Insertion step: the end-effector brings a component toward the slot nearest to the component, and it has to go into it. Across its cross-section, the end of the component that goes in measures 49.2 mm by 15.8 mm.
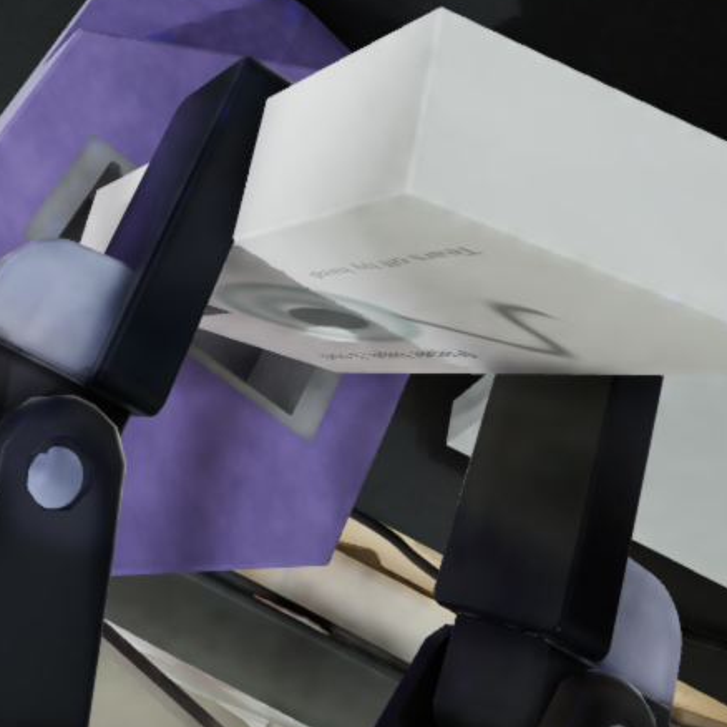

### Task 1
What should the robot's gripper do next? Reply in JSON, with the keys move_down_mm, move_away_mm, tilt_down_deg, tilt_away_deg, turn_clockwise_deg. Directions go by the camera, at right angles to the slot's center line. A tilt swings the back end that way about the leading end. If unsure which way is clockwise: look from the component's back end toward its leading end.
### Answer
{"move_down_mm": 0.2, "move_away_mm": 0.2, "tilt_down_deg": -1, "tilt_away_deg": 1, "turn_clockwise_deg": 17}
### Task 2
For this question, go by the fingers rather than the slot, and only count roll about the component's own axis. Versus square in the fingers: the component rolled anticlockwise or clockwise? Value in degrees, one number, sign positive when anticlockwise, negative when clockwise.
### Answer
11
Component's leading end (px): (219, 282)
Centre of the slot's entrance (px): (201, 287)
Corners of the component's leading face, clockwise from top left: (96, 188), (355, 280), (338, 373), (65, 285)
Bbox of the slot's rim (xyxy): [54, 158, 335, 416]
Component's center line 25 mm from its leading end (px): (290, 270)
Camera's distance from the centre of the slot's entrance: 17.4 cm
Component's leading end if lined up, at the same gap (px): (221, 283)
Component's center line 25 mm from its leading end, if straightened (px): (292, 268)
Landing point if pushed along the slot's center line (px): (200, 286)
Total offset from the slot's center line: 0.3 mm
